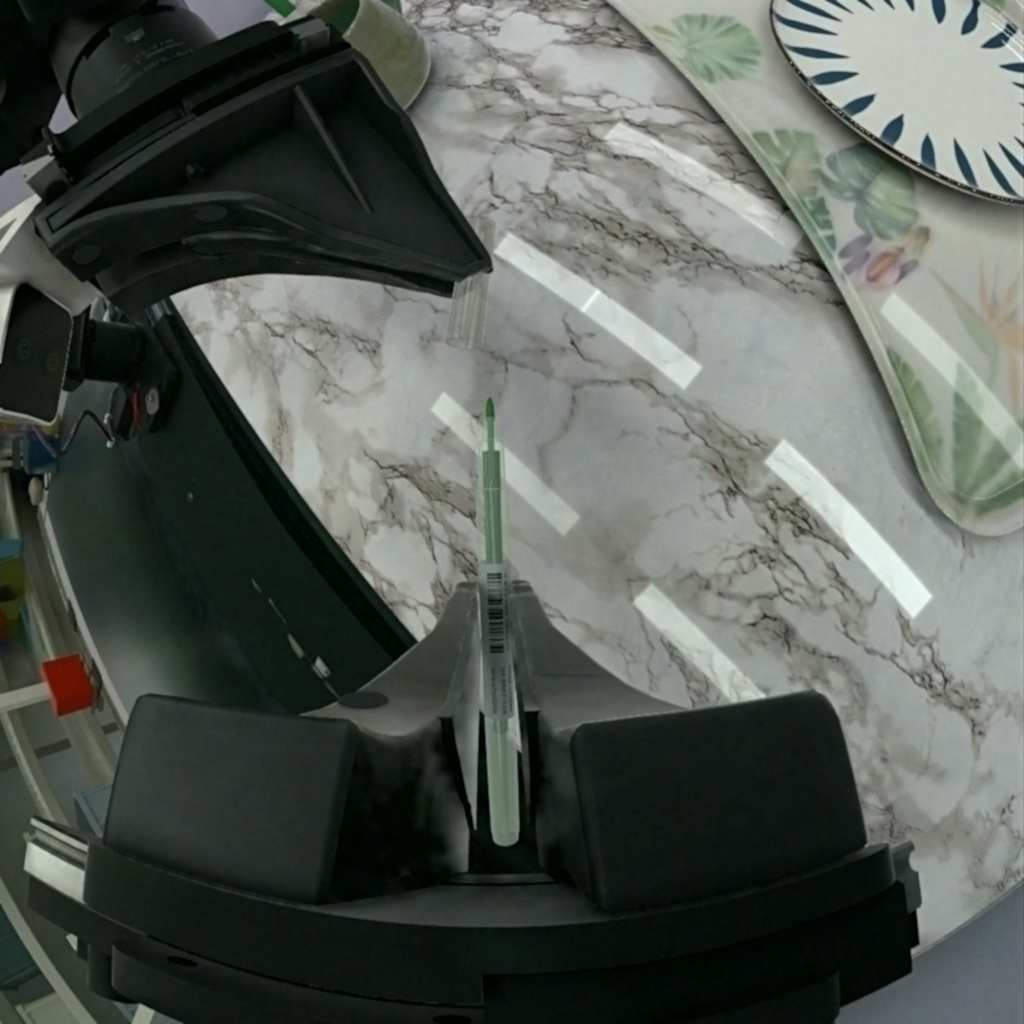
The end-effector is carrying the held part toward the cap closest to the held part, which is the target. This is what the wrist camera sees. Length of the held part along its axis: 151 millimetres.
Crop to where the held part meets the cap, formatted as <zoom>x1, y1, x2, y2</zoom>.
<zoom>370, 290, 570, 490</zoom>
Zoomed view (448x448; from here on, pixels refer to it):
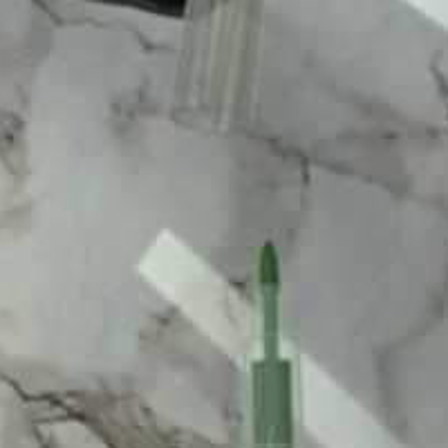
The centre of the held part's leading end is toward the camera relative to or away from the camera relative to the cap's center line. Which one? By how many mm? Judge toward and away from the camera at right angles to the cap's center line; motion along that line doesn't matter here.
9 mm away
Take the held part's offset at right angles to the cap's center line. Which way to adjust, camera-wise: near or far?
Near.
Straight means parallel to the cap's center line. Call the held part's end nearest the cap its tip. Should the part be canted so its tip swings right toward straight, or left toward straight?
Right
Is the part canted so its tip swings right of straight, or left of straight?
Left
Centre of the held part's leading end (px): (268,239)
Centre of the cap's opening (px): (209,121)
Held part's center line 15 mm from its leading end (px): (271,353)
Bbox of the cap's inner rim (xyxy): [175, 109, 243, 132]
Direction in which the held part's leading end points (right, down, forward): [-0.03, -1.00, -0.06]
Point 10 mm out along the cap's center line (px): (199,196)
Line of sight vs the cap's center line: 71°
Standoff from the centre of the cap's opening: 12 mm
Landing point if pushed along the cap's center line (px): (278,150)
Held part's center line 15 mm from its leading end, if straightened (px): (255,352)
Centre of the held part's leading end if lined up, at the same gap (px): (197,215)
